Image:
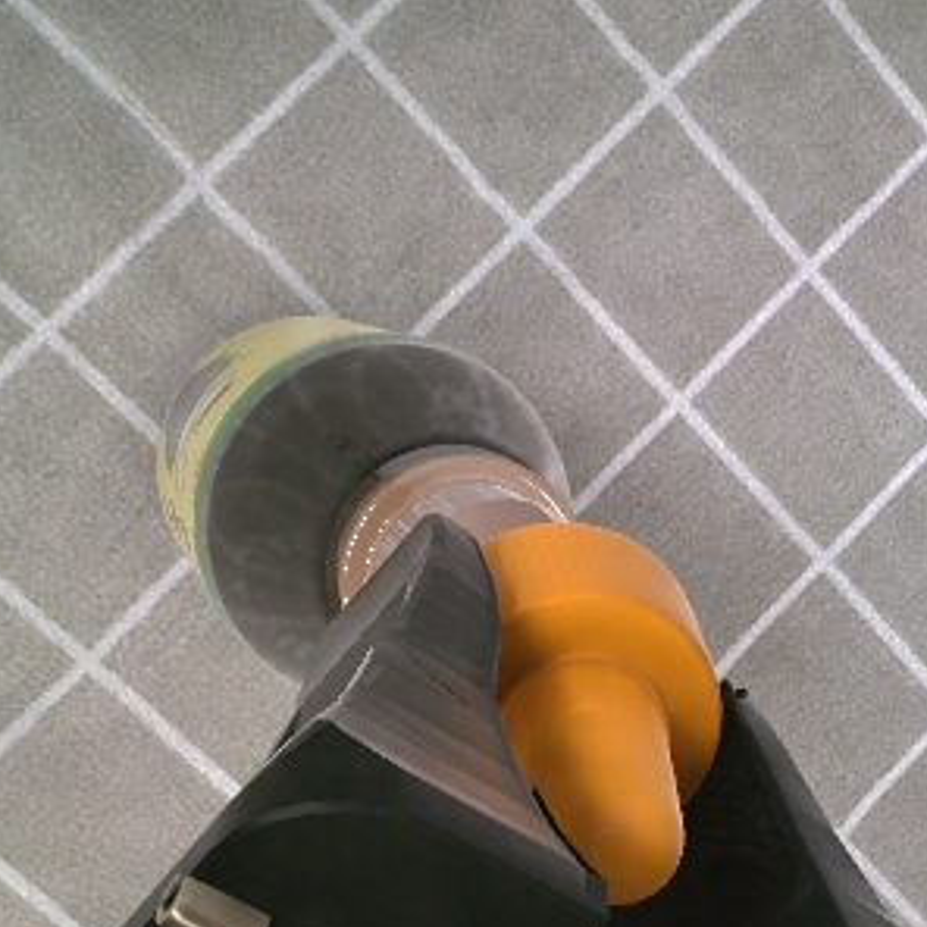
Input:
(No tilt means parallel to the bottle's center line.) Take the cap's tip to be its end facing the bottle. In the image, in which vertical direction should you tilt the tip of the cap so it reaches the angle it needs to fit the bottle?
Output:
Down
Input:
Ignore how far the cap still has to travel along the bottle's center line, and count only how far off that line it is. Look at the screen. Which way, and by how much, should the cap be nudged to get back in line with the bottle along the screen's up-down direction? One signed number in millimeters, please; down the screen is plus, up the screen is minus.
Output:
-2.4 mm
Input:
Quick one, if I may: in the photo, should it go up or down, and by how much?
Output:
Up, 2.4 mm
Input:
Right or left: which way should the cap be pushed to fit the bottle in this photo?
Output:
It should be pushed to the left.
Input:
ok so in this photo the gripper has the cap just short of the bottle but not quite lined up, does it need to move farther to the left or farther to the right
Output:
farther to the left
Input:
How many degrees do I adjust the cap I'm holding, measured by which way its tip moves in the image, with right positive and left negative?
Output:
-7°
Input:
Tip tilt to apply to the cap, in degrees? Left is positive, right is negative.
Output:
+7°
